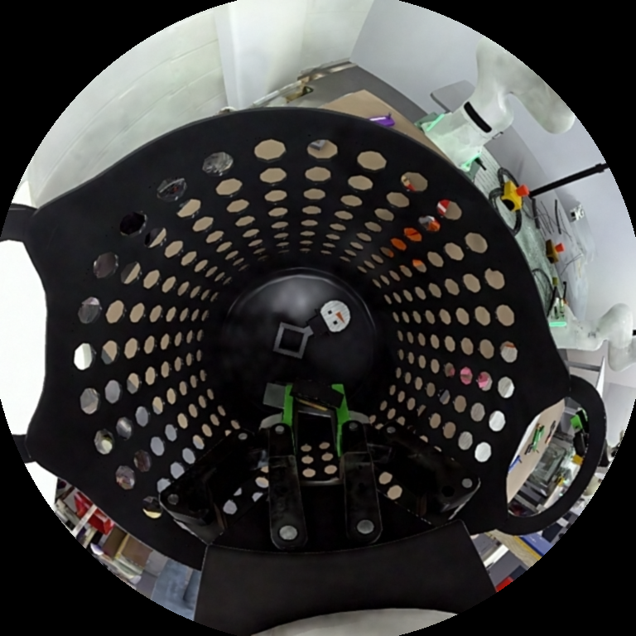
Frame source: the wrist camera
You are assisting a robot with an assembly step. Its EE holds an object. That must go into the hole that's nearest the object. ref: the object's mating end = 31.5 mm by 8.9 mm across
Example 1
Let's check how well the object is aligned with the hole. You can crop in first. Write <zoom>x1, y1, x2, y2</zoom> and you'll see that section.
<zoom>270, 350, 370, 450</zoom>
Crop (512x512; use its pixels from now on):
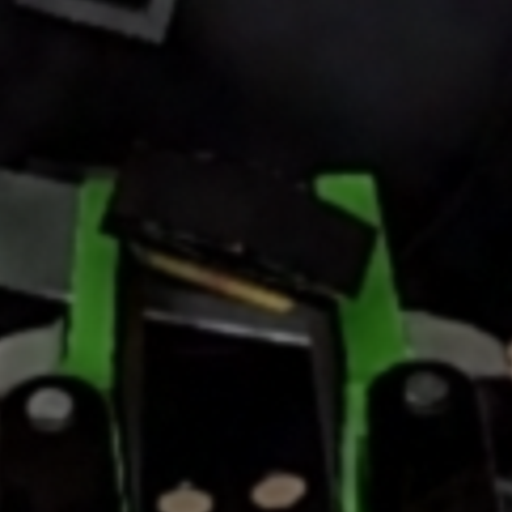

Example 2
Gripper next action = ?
Twist the object 9.7° counterclockwise, as seen from its rear end. Move the object 0.5 mm right. Then slide it straight in.

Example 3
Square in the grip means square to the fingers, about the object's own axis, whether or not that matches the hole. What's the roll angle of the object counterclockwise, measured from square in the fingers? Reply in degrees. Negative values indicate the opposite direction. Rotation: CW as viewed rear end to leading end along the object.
-21.9

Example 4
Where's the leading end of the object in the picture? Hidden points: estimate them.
(225, 264)

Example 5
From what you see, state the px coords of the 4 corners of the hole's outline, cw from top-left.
(129, 218), (336, 254), (326, 314), (117, 278)

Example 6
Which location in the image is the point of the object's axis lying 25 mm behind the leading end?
(233, 248)

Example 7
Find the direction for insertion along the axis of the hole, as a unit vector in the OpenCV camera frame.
[-0.04, 0.43, 0.90]

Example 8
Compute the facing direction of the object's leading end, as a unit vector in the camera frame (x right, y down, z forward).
[-0.05, 0.44, 0.90]

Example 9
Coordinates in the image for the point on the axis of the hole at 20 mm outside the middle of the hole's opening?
(231, 257)

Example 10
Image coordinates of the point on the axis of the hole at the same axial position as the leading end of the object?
(229, 262)

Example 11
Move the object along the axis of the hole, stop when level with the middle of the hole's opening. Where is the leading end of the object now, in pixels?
(224, 269)
